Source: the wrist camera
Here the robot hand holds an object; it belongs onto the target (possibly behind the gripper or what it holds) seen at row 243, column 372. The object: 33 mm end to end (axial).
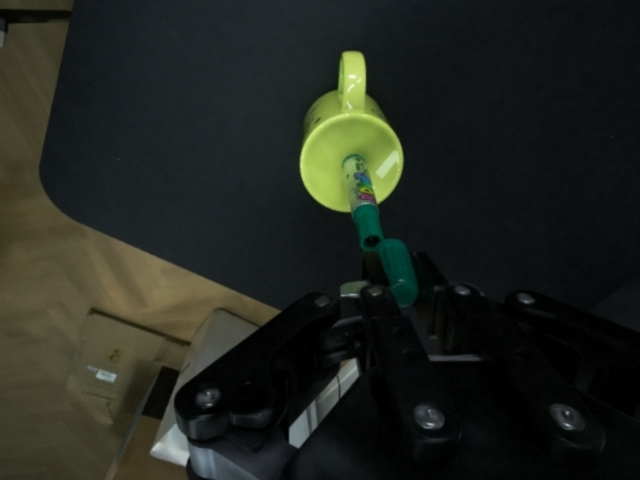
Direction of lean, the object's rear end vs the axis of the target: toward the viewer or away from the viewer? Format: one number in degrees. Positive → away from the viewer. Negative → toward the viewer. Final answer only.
-4
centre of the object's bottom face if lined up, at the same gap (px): (376, 262)
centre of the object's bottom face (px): (389, 254)
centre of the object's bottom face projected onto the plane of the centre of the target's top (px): (384, 235)
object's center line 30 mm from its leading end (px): (400, 291)
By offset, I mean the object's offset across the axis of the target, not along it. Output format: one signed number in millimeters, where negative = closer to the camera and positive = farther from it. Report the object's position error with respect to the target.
-3.0
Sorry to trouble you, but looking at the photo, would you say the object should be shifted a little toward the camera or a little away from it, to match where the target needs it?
away
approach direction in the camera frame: [0.00, -0.53, 0.85]
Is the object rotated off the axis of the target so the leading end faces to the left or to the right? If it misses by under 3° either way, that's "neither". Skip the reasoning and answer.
neither
